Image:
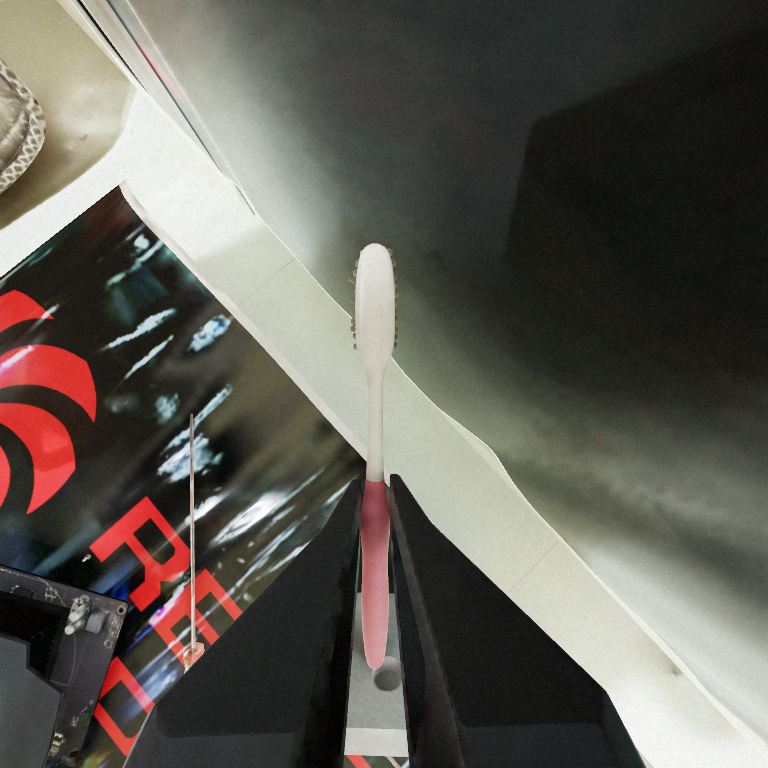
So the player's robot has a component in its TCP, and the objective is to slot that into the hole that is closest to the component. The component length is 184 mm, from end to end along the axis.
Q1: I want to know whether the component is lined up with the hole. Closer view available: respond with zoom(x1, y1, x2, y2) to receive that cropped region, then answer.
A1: zoom(330, 610, 430, 710)
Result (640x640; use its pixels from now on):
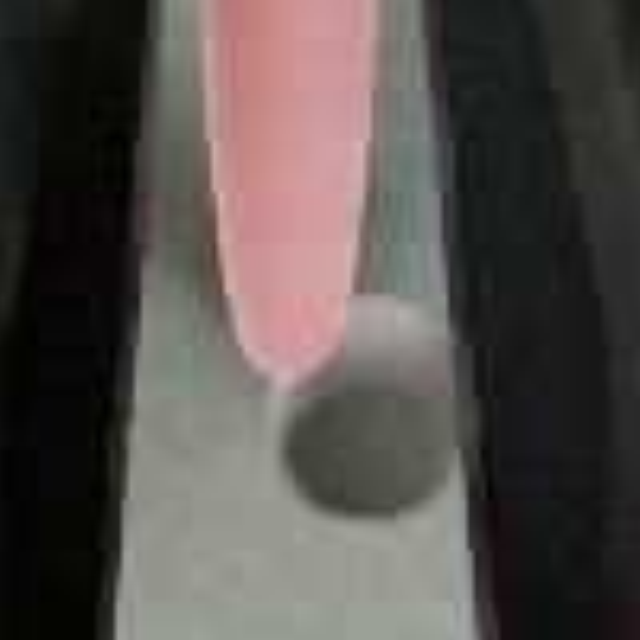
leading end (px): (288, 361)
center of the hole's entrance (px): (367, 403)
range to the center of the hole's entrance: 19.7 cm
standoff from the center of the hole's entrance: 2.4 mm
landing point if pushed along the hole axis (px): (289, 381)

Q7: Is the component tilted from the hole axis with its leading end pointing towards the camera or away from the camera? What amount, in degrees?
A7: away, 1°

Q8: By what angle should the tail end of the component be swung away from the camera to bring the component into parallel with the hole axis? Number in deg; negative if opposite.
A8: 1

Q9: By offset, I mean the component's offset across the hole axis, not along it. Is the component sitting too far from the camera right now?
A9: Yes

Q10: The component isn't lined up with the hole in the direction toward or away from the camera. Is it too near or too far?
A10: Too far
